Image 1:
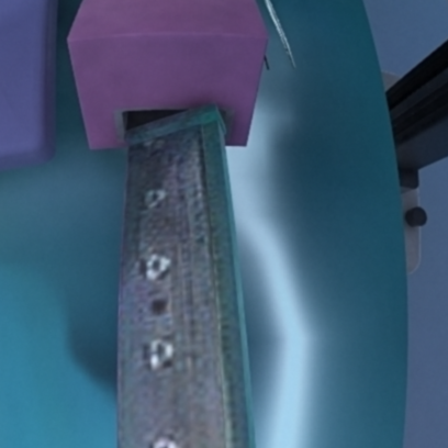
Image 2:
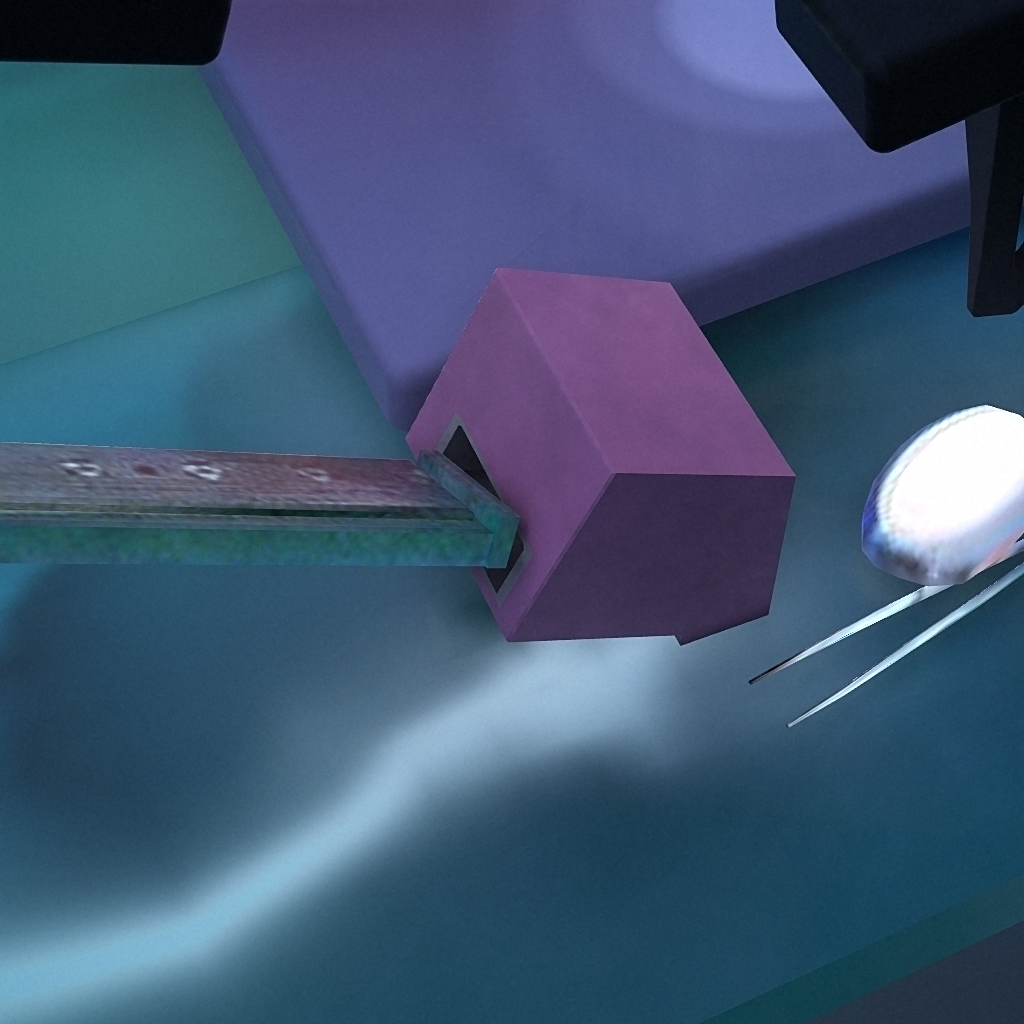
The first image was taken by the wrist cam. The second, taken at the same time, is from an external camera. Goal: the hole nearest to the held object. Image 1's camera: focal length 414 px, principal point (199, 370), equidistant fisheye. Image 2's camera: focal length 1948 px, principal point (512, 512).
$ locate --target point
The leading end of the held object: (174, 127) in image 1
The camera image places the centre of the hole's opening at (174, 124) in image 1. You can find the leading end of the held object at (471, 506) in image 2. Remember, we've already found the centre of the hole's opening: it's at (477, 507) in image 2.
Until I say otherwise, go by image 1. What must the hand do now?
Turn the held object 22° clockwise, as seen from its rear end. Then push it straight in.

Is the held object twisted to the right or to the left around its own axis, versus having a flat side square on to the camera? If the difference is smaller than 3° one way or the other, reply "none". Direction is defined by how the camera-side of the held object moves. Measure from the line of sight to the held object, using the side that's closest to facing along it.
Left
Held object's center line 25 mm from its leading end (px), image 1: (175, 167)
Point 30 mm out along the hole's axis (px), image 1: (174, 174)
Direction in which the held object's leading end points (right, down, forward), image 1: [-0.05, -0.95, 0.29]
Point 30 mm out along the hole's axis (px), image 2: (372, 506)
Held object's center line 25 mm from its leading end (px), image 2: (384, 504)
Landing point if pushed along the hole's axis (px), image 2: (478, 506)
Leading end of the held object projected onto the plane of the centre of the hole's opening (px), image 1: (174, 123)

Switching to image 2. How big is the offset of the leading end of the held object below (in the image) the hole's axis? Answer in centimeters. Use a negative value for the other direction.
-0.01
